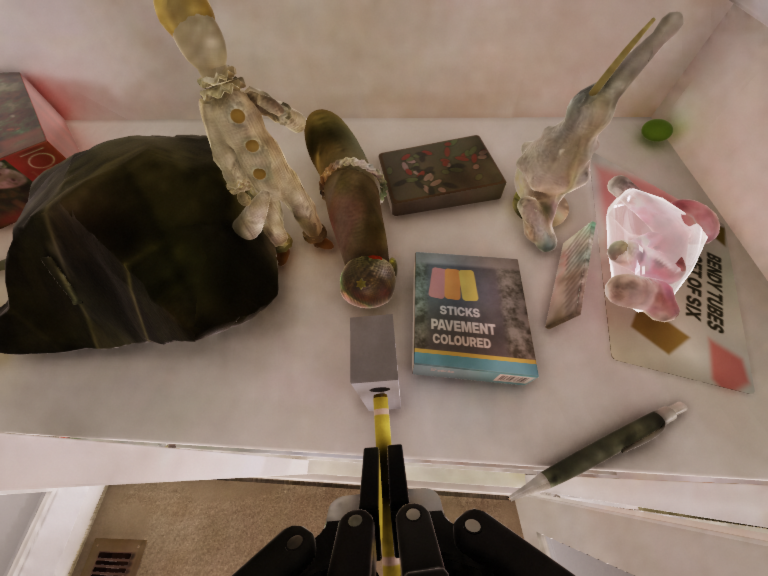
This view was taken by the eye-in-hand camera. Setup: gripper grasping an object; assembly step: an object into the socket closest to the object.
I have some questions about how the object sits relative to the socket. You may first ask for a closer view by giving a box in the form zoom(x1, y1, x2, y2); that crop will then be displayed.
zoom(330, 380, 430, 480)
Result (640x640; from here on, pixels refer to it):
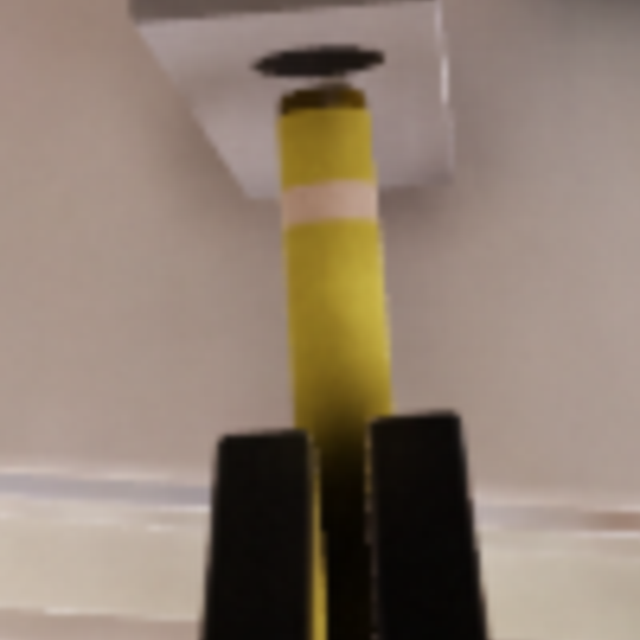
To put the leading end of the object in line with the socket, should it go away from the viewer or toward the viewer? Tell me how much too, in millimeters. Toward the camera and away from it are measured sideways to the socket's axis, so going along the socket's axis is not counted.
Can't tell exactly from this view: somewhere between 5 mm toward and 5 mm away. I'd look again from closer, or from another side.
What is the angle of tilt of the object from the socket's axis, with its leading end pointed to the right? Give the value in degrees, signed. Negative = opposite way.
-1
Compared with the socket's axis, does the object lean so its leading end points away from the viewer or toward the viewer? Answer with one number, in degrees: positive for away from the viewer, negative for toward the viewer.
0
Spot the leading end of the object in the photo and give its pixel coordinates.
(321, 93)
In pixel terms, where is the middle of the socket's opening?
(318, 62)
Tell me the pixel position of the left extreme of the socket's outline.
(251, 66)
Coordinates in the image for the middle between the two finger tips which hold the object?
(354, 553)
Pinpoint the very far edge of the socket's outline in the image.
(319, 77)
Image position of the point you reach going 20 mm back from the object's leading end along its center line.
(339, 356)
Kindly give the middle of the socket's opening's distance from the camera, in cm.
17.1 cm
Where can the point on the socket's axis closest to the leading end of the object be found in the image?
(319, 88)
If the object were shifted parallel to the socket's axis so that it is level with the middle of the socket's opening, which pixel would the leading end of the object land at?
(320, 68)
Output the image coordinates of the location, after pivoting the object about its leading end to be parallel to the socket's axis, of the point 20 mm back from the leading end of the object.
(335, 356)
